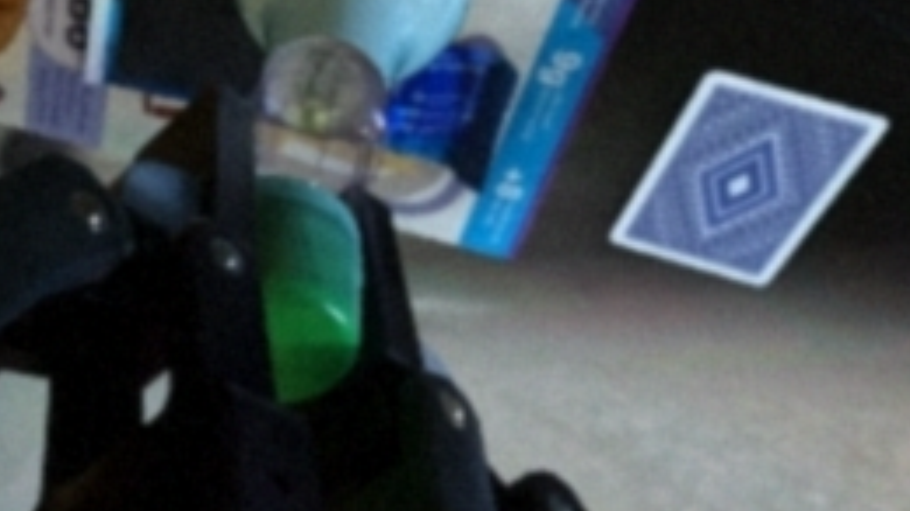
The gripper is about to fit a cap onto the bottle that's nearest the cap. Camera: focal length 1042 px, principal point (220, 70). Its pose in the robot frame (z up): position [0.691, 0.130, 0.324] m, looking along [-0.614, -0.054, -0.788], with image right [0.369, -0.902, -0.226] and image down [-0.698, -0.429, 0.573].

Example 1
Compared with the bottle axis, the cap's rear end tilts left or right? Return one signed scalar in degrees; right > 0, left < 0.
8.5
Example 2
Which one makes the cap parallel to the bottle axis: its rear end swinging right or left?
left
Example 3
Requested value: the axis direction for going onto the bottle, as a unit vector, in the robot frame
[0.00, 0.00, -1.00]
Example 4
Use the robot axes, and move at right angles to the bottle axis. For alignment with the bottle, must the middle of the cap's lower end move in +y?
no
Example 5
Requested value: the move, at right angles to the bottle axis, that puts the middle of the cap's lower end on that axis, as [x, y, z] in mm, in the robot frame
[0.7, -2.2, 0.0]
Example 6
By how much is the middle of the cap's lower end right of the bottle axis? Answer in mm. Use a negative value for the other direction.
-2.3
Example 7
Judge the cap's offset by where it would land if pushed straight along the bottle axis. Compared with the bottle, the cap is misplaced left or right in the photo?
Left
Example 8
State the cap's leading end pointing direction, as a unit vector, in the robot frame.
[-0.05, 0.14, -0.99]
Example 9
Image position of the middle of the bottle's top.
(293, 212)
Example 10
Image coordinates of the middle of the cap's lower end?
(271, 238)
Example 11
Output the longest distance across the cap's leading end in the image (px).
174 px
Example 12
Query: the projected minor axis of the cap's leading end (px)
123 px
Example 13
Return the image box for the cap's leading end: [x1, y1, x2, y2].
[184, 173, 358, 296]
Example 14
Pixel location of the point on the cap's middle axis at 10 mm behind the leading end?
(268, 289)
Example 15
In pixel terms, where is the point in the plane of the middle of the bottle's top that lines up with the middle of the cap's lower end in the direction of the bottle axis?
(279, 209)
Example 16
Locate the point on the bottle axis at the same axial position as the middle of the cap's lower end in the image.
(286, 241)
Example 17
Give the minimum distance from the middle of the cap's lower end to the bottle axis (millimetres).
2.3 mm
